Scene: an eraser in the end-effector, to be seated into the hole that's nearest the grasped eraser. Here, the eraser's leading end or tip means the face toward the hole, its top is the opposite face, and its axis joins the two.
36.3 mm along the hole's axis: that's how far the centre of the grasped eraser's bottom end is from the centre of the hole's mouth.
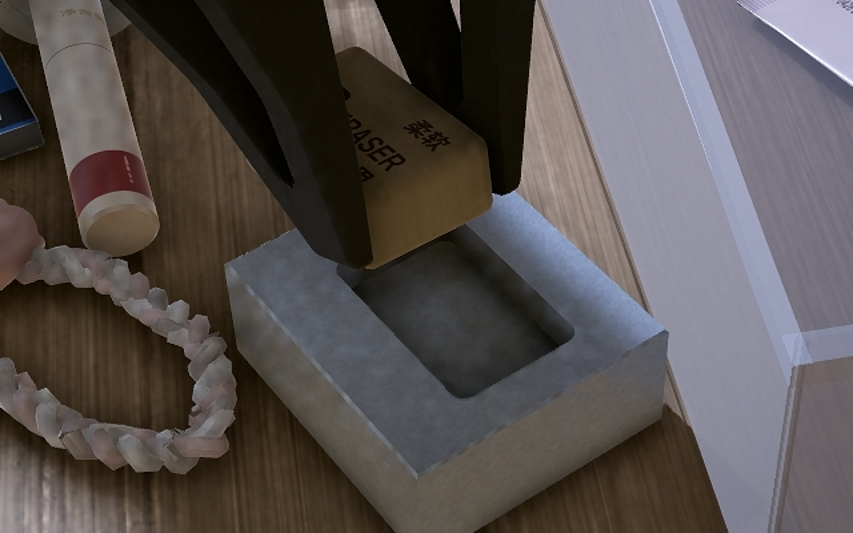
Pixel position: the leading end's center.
[368, 187]
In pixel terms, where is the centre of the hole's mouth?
[453, 300]
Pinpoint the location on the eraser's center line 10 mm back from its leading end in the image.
[359, 137]
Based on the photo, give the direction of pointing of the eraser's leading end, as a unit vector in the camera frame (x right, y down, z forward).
[0.11, 0.77, 0.63]
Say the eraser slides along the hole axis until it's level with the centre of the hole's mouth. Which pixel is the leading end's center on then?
[379, 336]
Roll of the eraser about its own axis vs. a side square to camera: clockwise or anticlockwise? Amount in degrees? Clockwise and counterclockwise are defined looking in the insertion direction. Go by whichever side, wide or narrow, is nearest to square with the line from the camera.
anticlockwise, 27°
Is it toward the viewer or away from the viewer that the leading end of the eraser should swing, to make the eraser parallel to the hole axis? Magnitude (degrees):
away, 7°
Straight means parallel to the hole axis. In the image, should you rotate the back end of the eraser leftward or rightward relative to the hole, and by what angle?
Rightward, 4°
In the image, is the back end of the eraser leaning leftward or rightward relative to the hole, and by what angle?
Leftward, 4°
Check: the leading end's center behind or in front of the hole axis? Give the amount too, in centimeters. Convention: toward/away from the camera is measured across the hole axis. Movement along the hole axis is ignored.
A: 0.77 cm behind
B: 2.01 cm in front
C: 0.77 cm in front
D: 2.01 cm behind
C
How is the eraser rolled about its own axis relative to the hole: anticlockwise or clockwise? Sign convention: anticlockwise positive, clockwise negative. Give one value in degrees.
-1
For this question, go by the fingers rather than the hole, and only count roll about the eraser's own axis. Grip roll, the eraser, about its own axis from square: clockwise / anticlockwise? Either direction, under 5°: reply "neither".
neither
